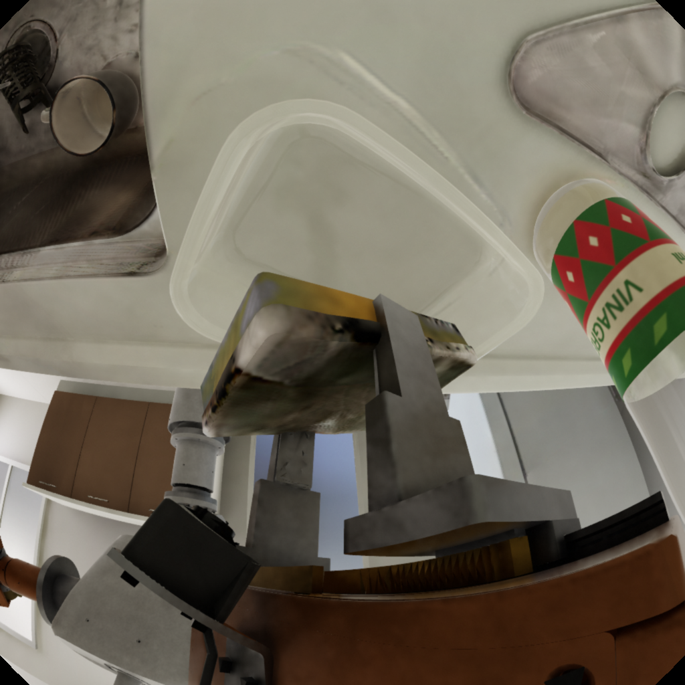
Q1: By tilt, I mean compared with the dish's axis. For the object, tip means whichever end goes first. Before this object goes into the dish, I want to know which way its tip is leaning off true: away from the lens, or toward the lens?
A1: Toward the lens

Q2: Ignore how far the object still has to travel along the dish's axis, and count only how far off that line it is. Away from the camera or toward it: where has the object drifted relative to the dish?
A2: Toward it

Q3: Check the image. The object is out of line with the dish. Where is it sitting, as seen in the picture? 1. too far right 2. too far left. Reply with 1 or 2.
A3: 2

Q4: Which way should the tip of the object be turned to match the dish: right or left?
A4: Right
